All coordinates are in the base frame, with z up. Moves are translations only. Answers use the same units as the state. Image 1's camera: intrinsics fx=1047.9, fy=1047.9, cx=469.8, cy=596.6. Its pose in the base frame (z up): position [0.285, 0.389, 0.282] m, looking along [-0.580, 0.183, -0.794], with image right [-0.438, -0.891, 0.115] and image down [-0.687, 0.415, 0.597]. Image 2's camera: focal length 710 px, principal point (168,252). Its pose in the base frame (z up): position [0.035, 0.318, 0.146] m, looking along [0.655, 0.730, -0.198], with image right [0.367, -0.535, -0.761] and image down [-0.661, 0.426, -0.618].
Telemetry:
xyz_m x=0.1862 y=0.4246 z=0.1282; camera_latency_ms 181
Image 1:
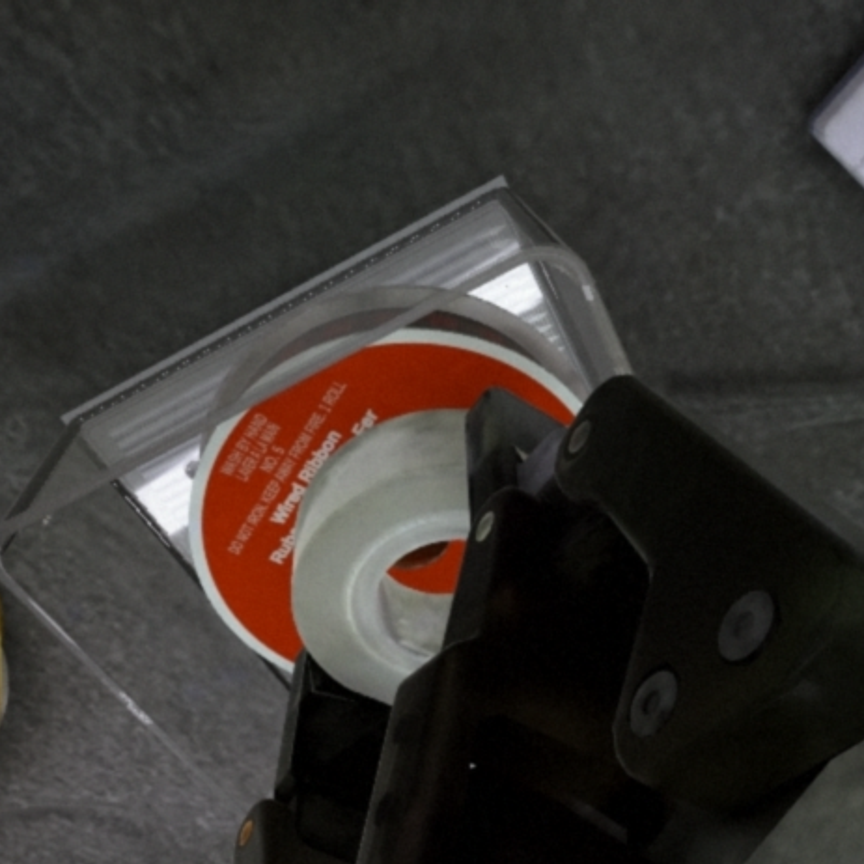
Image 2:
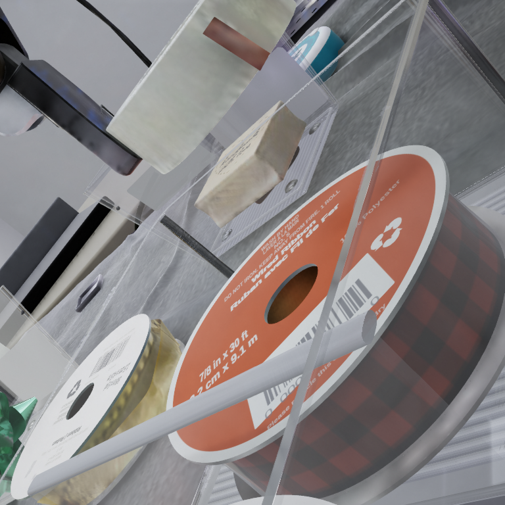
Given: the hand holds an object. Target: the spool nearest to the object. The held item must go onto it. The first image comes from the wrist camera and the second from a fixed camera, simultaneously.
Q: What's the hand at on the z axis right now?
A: 0.1282 m
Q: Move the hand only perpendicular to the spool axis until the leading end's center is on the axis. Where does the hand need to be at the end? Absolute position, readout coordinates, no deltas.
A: x=0.1630 y=0.4427 z=0.1282
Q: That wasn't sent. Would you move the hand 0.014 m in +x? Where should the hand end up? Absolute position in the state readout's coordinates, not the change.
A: x=0.2002 y=0.4246 z=0.1282
